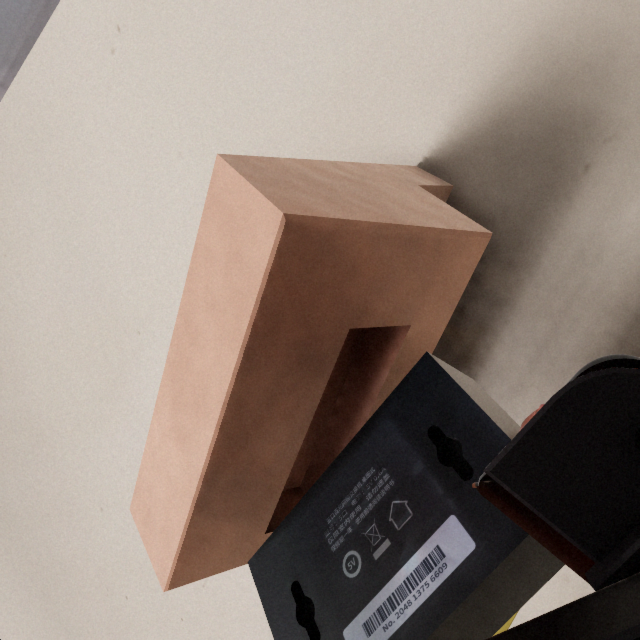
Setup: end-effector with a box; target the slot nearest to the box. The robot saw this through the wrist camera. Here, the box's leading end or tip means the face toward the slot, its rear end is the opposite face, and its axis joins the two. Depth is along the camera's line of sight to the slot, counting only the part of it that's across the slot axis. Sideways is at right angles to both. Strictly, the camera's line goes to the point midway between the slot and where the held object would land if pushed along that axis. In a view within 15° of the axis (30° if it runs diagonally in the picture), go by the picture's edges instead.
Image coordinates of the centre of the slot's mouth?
[333, 436]

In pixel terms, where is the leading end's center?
[359, 471]

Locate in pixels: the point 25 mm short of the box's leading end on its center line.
[401, 540]

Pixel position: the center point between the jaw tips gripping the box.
[427, 571]

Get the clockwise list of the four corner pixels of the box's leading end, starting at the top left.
[426, 351], [473, 379], [302, 572], [247, 562]

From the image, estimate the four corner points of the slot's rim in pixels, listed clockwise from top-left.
[349, 328], [411, 325], [320, 516], [264, 534]

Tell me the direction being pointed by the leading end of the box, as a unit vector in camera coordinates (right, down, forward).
[-0.38, -0.51, 0.77]

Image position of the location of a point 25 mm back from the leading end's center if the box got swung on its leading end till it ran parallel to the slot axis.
[413, 540]

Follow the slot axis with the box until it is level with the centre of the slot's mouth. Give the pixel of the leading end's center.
[329, 434]

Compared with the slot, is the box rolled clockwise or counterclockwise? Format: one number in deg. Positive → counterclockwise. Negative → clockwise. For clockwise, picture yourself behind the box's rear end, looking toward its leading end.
-22

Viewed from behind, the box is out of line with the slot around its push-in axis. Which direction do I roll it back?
Counterclockwise

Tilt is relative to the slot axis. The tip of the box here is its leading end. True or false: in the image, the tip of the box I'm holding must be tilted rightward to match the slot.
False

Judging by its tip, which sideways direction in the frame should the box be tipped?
Left

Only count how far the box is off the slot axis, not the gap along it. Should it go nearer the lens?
No

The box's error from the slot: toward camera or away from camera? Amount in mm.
Toward camera, 2.1 mm.

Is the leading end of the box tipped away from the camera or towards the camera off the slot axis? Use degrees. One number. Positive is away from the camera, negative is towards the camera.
+10

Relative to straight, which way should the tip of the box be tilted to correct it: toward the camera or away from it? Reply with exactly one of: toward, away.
toward
